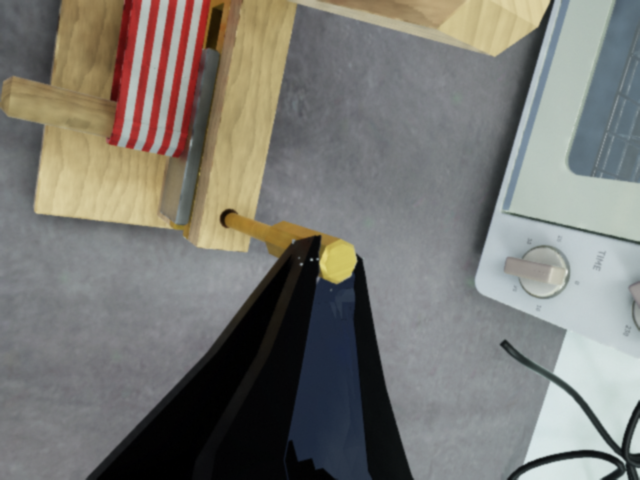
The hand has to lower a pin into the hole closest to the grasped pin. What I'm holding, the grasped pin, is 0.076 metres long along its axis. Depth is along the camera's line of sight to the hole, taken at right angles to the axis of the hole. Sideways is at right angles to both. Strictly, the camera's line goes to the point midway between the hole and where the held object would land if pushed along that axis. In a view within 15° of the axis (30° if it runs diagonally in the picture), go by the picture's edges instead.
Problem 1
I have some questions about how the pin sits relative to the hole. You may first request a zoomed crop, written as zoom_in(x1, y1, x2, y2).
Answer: zoom_in(200, 180, 300, 280)
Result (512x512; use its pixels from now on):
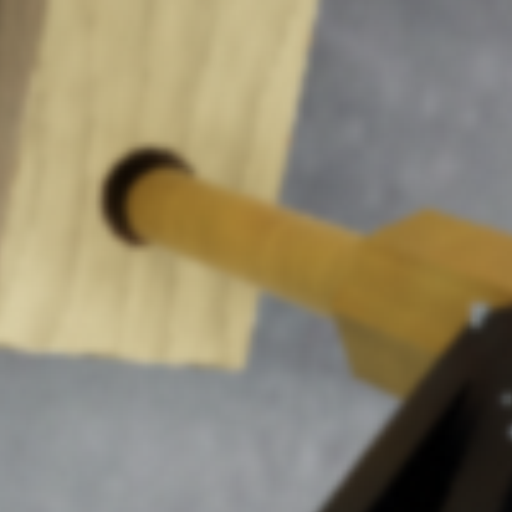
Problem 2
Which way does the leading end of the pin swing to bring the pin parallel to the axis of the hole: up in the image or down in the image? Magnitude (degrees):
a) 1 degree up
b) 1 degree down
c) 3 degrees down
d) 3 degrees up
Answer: d
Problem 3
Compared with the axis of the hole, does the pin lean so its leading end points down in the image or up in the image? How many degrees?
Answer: Down, 3 degrees
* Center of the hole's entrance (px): [149, 197]
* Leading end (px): [156, 203]
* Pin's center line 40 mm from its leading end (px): [398, 297]
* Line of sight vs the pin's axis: 24 degrees
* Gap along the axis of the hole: 0.12 cm
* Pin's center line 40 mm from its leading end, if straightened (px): [387, 330]
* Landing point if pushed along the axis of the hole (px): [151, 200]
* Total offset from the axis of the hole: 0.03 cm
